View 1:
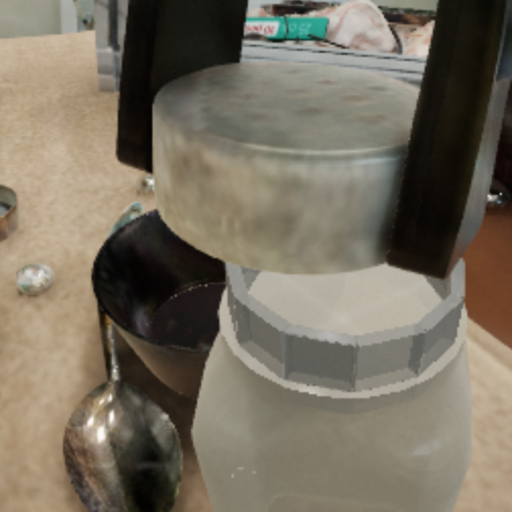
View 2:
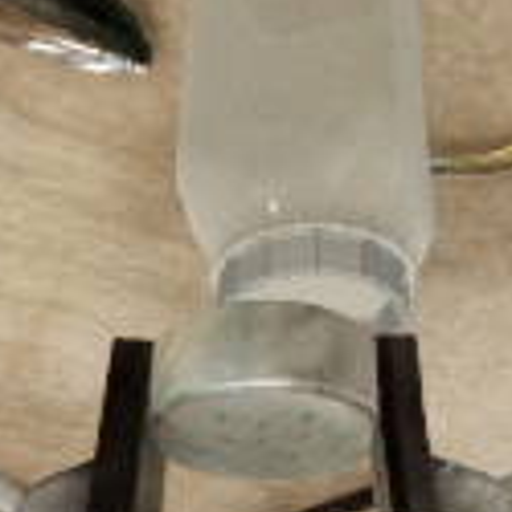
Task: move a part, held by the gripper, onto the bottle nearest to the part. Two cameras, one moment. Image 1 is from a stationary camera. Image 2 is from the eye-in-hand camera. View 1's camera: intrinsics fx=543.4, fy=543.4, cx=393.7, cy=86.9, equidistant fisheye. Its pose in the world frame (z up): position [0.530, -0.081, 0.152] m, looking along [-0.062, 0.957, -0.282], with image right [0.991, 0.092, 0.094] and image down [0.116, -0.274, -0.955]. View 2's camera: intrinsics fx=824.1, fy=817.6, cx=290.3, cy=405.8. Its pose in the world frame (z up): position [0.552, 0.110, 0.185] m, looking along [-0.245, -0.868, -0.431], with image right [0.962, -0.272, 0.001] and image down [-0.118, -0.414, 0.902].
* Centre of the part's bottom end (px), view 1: (297, 199)
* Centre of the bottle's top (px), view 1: (346, 261)
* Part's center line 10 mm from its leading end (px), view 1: (301, 134)
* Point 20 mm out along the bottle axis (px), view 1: (355, 135)
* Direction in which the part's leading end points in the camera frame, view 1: [-0.12, 0.96, 0.25]
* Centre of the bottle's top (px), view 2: (313, 324)
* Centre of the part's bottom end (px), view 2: (265, 361)
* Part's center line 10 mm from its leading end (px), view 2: (266, 410)
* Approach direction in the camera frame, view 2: [0.00, -0.90, 0.43]
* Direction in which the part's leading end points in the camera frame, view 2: [-0.02, -0.88, 0.47]
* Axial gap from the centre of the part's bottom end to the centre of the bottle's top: 7.9 mm
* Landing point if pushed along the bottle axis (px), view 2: (266, 323)
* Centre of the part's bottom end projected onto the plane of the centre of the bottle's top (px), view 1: (296, 244)

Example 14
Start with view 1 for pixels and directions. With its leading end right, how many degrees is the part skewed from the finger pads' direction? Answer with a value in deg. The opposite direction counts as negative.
0

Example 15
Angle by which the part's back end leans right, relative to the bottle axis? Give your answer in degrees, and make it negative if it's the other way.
2

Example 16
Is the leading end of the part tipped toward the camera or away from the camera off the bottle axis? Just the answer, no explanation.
Toward

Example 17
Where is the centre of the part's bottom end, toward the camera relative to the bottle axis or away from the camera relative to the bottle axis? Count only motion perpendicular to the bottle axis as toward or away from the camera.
Away
